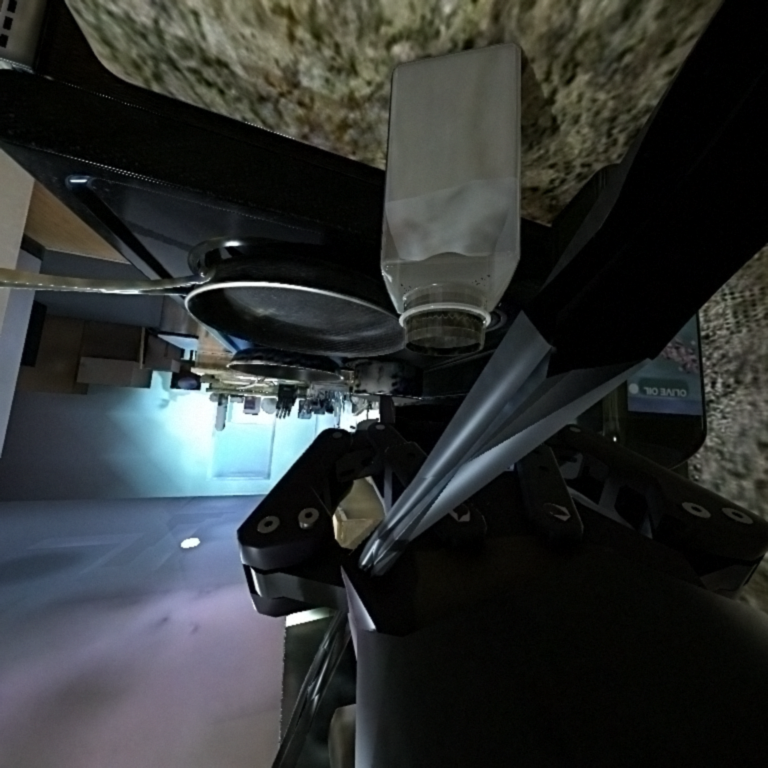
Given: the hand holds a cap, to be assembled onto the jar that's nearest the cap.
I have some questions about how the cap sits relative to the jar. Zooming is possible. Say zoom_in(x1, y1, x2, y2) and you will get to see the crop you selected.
zoom_in(340, 320, 520, 500)
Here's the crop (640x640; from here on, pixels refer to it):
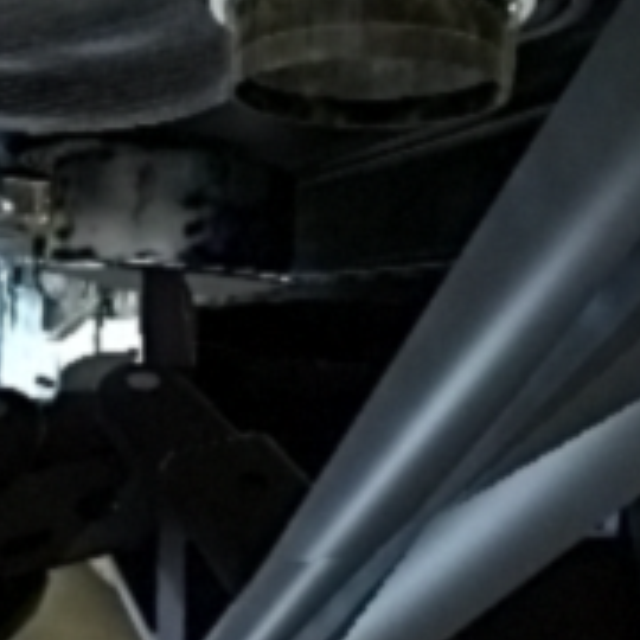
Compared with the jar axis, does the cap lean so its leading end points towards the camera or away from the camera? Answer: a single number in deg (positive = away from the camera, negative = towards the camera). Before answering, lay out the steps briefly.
If it were straight, the cap would be seen about 89° from end-on
It's seen about 101° from end-on
Its rear end leans 101 - 89 = 12° away from the camera, so its leading end points towards the camera
Answer: -12
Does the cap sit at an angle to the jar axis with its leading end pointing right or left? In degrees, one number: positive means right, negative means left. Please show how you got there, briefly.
Leading end at (351, 326)
10 mm back along its center line: (350, 389)
If it were straight, that would be at (349, 391)
The difference has a component of 1.1 px right
At about 6.56 px/mm, that's 1.1 / 6.56 = 0.2 mm
Its rear end leans asin(0.2 / 10) = 1° that way, so its leading end points left
Answer: -1
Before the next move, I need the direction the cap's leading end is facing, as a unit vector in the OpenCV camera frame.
[0.00, -1.00, -0.09]
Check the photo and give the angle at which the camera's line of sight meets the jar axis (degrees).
76°
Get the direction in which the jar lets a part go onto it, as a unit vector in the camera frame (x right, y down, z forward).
[0.06, -0.99, 0.11]
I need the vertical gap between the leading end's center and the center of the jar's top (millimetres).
40.5 mm
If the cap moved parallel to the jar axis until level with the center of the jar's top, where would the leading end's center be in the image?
(361, 73)
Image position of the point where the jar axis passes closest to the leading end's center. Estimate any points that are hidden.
(356, 328)
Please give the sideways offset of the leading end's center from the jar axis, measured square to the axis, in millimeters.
15.2 mm
